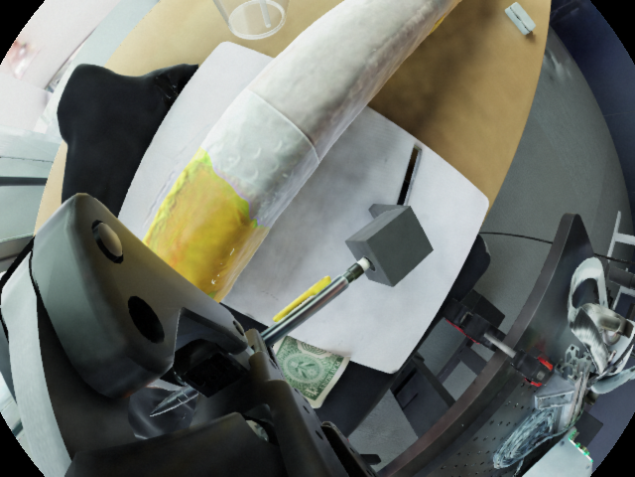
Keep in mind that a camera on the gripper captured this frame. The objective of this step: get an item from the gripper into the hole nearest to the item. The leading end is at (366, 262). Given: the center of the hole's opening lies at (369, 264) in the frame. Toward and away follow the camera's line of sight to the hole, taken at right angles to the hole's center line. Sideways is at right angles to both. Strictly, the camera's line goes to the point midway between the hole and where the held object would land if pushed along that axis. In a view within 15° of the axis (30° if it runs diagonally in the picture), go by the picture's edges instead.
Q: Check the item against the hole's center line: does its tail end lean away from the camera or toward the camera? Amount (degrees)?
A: 6° toward

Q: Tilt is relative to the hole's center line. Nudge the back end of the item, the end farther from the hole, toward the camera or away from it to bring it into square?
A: Away from it
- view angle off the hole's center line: 71°
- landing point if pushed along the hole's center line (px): (369, 260)
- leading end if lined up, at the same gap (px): (367, 266)
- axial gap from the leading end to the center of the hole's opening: 1.8 mm
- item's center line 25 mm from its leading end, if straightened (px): (330, 290)
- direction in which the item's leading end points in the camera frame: [0.77, -0.55, 0.32]
